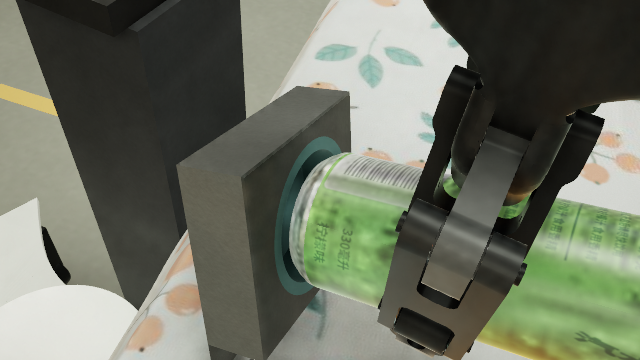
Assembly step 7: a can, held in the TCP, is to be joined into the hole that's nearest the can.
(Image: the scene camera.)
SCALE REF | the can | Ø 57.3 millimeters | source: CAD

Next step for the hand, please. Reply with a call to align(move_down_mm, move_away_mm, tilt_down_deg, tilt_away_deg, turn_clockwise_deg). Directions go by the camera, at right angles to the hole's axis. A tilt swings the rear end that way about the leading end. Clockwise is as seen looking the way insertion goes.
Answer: align(0.6, 6.3, -3, 1, 0)
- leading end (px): (318, 215)
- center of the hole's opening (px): (314, 215)
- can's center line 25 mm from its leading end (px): (372, 230)
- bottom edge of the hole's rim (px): (301, 282)
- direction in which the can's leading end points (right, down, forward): [-0.87, -0.21, 0.43]
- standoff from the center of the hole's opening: 4.6 mm
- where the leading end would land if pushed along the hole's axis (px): (309, 213)
